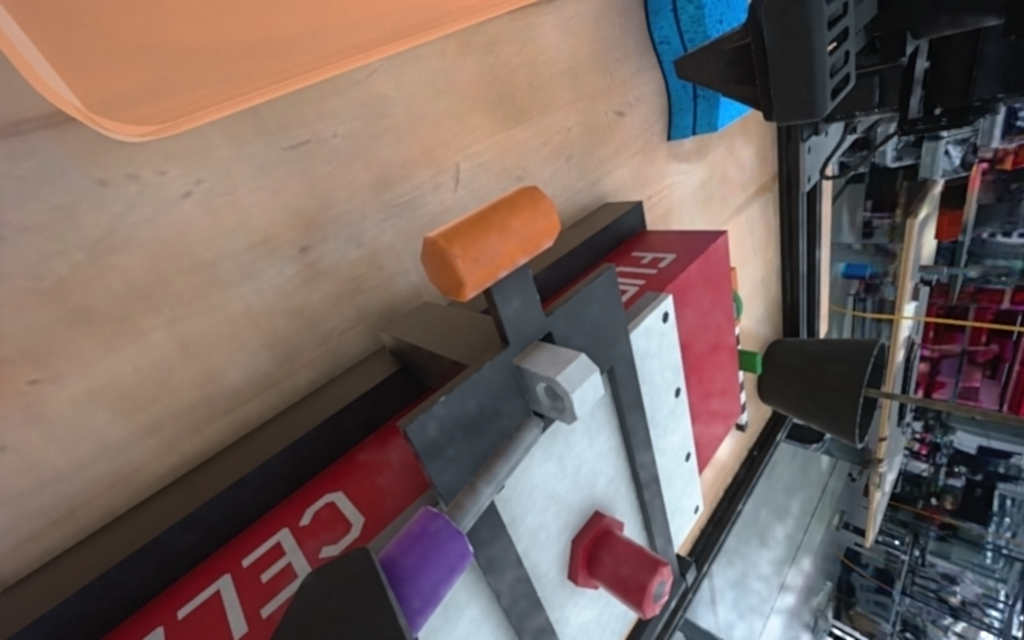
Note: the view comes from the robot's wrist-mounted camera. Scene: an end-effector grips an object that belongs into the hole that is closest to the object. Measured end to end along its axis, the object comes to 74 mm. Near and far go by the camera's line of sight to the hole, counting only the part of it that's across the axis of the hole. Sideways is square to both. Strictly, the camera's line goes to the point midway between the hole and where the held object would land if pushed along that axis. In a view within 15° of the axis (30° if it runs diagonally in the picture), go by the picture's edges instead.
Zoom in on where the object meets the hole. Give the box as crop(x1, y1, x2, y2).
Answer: crop(450, 350, 650, 550)
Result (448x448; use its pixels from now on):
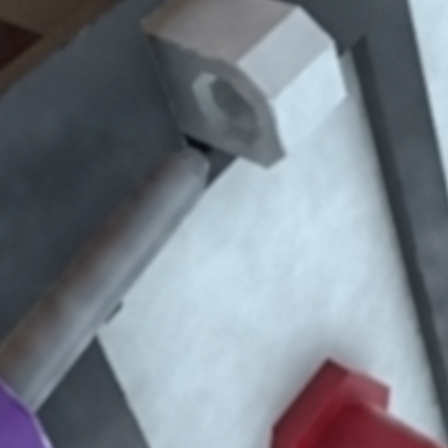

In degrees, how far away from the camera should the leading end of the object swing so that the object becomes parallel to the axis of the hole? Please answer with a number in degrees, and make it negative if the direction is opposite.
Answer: -8

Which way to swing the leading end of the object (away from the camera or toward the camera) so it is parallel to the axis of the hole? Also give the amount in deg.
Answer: toward, 8°

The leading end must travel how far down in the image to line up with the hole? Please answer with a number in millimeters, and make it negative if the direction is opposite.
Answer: -2

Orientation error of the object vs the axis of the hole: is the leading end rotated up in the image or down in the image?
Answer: up

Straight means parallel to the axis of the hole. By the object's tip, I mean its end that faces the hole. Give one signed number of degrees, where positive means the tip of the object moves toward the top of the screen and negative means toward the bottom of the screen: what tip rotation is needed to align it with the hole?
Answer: -6

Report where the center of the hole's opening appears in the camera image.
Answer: (227, 109)

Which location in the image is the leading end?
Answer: (198, 156)

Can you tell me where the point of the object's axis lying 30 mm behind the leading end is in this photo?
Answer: (25, 367)

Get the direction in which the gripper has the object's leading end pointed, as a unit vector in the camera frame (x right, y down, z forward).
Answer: [0.58, -0.51, 0.64]

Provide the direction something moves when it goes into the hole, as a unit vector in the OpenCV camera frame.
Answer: [0.69, -0.51, 0.51]

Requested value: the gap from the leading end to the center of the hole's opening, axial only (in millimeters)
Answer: 7 mm

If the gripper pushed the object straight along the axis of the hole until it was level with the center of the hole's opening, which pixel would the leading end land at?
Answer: (239, 118)

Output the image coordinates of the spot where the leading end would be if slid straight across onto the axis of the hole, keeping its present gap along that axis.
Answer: (186, 147)
